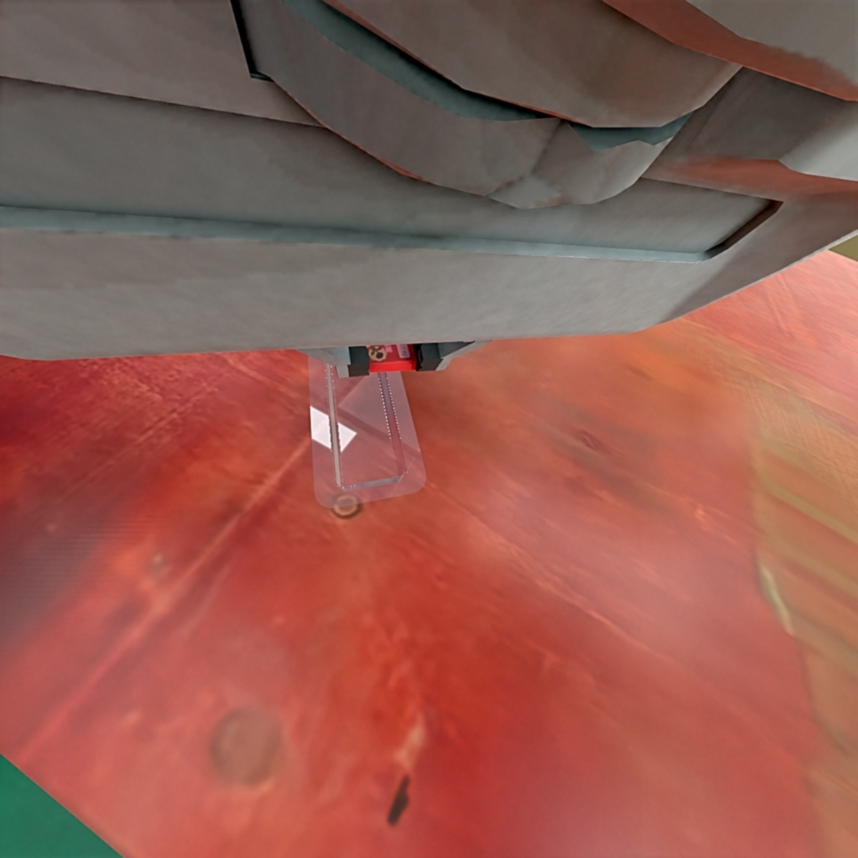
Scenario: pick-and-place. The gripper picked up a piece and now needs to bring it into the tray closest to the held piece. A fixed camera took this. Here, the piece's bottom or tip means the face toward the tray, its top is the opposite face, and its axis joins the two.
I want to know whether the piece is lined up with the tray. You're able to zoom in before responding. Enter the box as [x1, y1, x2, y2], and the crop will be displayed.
[240, 270, 550, 580]
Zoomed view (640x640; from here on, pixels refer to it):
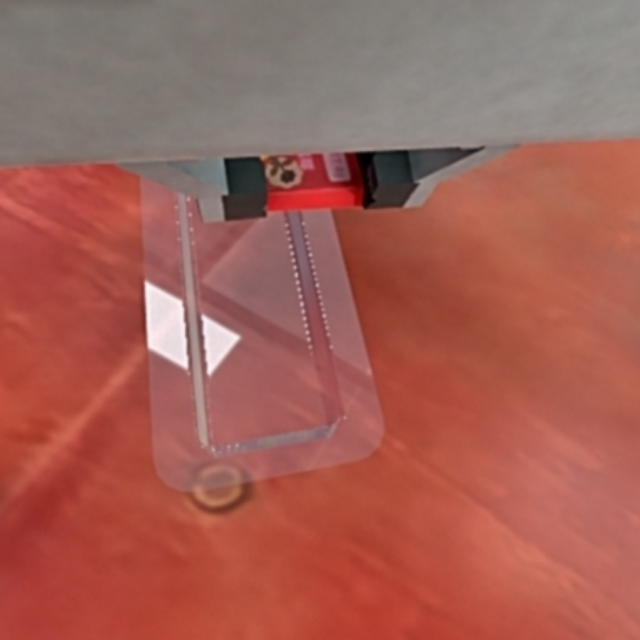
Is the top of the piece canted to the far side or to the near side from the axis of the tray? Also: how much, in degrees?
7° to the near side
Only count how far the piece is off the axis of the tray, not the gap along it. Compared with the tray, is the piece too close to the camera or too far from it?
Too far
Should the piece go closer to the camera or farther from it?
Closer
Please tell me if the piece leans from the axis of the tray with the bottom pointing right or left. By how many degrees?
1° left
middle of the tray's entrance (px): (239, 204)
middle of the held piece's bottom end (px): (310, 182)
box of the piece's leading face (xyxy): [252, 153, 366, 214]
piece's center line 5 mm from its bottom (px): (311, 169)
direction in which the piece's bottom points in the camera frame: [-0.20, 0.40, 0.90]
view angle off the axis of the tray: 43°
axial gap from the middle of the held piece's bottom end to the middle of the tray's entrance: 5.4 mm
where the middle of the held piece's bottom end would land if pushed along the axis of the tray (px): (308, 197)
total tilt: 7°
